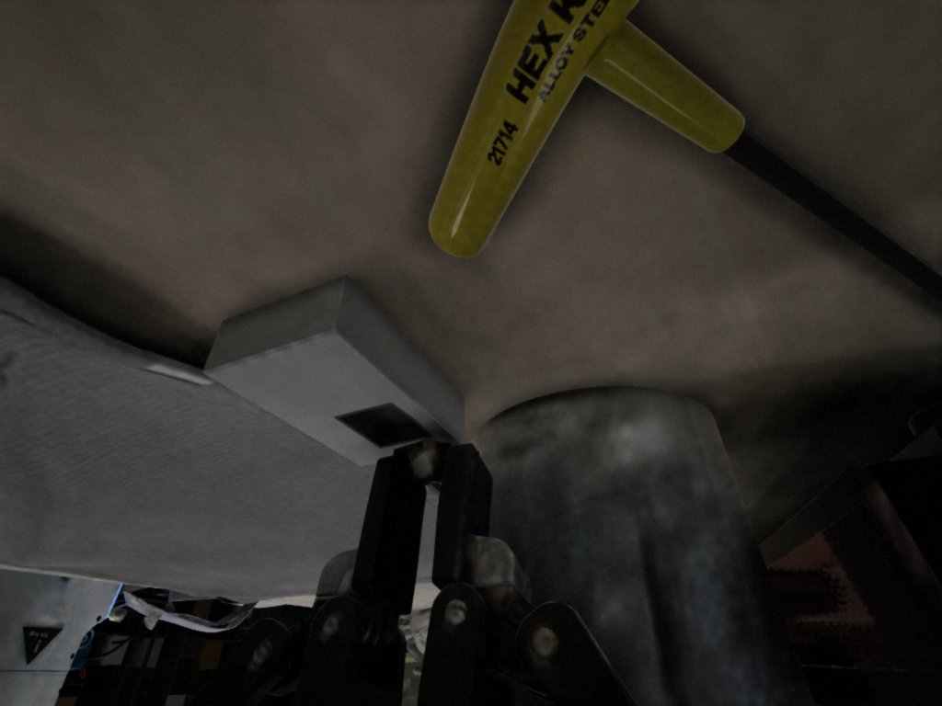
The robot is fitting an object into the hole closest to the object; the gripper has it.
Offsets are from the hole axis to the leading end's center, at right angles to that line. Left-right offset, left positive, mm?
-16.0 mm
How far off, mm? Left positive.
-16.0 mm
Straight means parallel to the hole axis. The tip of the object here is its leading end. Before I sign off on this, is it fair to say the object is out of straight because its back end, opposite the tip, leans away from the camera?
Yes
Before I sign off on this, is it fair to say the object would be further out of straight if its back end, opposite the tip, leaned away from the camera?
Yes
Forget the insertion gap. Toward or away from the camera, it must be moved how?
Toward the camera
